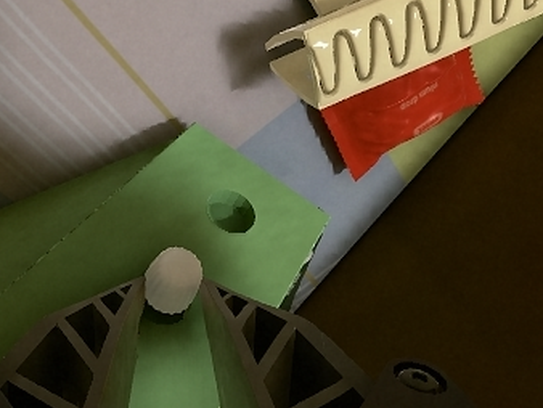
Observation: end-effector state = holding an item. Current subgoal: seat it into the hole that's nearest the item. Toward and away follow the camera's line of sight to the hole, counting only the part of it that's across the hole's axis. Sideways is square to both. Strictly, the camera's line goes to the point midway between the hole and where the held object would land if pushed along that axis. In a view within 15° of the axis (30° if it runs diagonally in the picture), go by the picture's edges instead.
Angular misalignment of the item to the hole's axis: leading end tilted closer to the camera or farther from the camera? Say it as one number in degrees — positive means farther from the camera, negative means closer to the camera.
-1
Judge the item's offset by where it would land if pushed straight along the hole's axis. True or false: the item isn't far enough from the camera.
False
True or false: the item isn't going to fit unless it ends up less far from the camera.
True
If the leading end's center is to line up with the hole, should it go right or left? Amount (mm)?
left, 0.3 mm
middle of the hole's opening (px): (162, 294)
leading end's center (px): (168, 287)
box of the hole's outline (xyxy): [133, 266, 192, 324]
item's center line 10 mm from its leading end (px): (177, 272)
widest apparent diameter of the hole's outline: 62 px
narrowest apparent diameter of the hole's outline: 56 px
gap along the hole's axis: 2.1 mm
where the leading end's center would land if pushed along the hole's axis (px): (166, 290)
